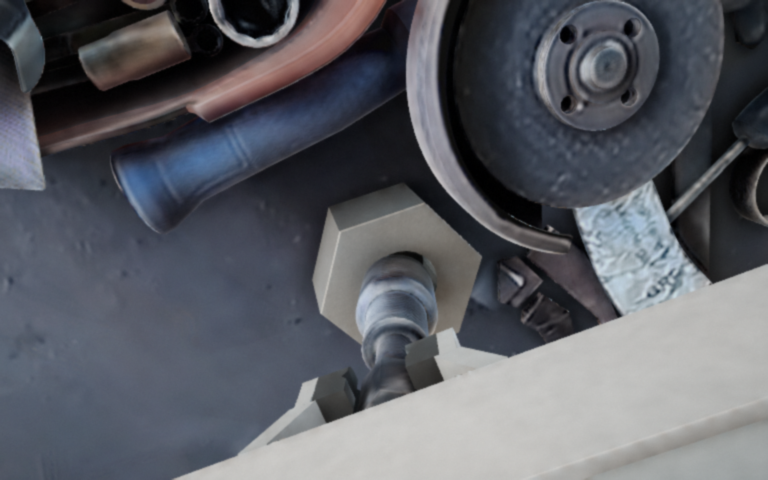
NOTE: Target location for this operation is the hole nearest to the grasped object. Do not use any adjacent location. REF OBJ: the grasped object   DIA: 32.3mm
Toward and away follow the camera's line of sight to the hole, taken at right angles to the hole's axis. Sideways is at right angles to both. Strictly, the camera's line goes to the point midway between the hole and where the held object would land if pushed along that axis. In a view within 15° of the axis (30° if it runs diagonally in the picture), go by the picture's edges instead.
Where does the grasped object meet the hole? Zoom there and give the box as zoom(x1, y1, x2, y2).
zoom(340, 200, 600, 460)
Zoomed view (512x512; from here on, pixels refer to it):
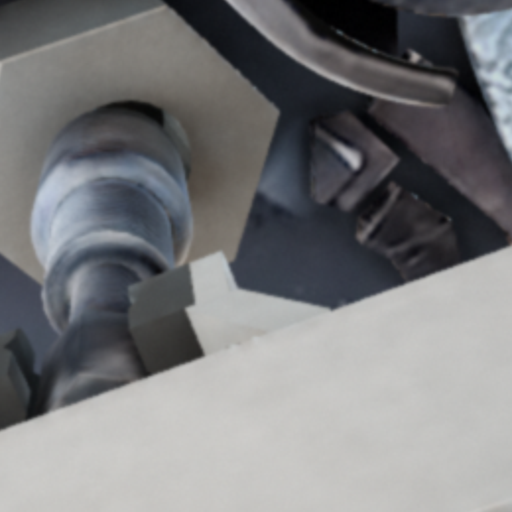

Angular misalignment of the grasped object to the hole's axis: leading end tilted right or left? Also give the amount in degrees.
Right, 9°

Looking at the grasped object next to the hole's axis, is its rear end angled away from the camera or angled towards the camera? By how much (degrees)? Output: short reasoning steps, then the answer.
Leading end at (112, 174)
50 mm back along its center line: (110, 259)
If it were straight, that would be at (172, 277)
The difference has a component of 42.5 px towards the camera
At about 4.59 px/mm, that's 42.5 / 4.59 = 9.3 mm
Its rear end leans asin(9.3 / 50) = 11° that way, so its leading end points away from the camera
Answer: Towards, 11°

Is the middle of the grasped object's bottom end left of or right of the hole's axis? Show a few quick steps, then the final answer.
Leading end at (112, 174), hole at (123, 167)
Gap along the axis ≈ 3.8 mm
Pushed straight in, it lands at (109, 168)
Its miss has a component of 12.6 px left
Scale that way ≈ 4.29 px/mm
Offset = 12.6 / 4.29 = 2.9 mm
Answer: Left
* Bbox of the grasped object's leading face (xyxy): [42, 106, 183, 240]
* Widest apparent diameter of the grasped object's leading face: 141 px
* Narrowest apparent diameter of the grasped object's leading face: 133 px
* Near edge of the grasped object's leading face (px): (79, 114)
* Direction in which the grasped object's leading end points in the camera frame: [0.03, -0.24, 0.97]
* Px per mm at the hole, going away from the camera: 3.8
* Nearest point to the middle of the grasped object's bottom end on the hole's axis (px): (127, 173)
